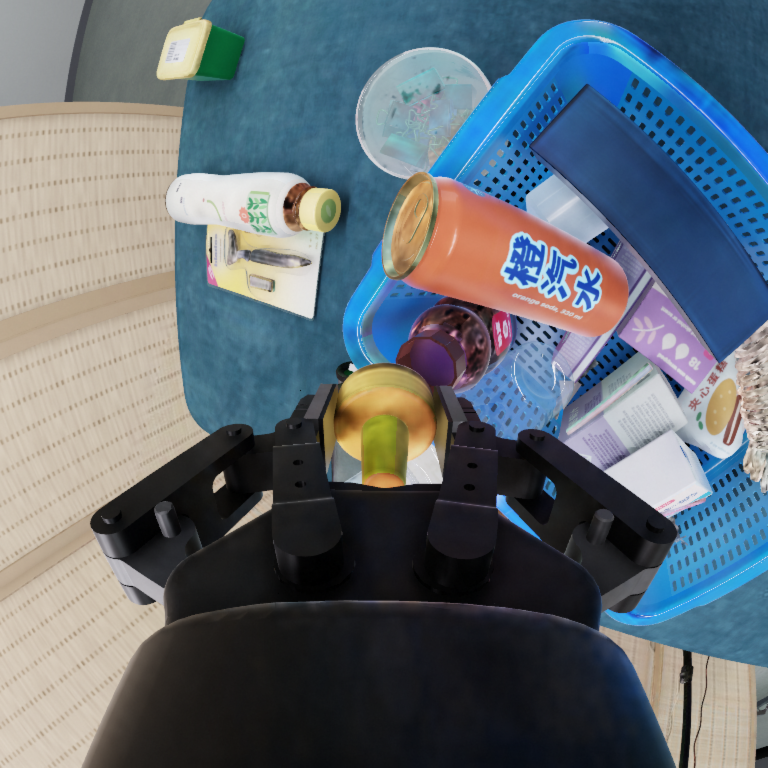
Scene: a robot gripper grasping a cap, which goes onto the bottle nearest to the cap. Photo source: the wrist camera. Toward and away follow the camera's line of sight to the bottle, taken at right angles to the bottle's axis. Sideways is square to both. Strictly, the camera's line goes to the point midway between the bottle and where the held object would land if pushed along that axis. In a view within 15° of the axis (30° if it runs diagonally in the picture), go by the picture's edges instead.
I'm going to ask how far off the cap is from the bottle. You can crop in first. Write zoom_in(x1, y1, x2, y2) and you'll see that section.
zoom_in(260, 280, 550, 570)
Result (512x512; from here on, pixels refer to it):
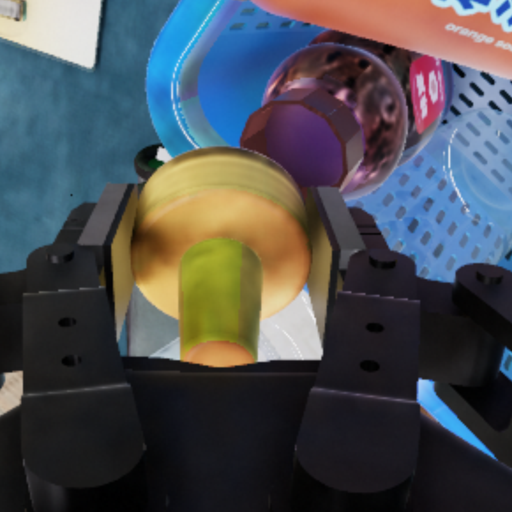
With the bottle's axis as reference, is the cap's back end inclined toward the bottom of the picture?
yes
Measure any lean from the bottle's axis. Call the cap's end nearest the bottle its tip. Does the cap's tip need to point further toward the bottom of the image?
Yes
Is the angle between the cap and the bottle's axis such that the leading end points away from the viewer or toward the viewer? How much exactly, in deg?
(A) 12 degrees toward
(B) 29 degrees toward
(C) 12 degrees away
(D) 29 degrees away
C
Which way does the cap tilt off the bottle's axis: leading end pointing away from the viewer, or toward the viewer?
away
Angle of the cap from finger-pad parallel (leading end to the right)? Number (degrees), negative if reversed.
0
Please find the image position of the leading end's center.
[221, 215]
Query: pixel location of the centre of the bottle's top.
[291, 156]
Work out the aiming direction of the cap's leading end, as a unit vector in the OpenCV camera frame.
[0.01, -0.55, 0.83]
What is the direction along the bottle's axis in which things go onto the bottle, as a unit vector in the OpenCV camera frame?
[0.48, -0.36, 0.80]
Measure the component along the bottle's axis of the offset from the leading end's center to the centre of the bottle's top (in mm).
43.4
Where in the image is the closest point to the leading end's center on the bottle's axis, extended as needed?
[221, 214]
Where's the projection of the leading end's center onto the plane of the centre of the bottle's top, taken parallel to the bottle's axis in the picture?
[291, 157]
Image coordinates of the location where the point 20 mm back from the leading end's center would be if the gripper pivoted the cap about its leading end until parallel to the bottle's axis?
[178, 251]
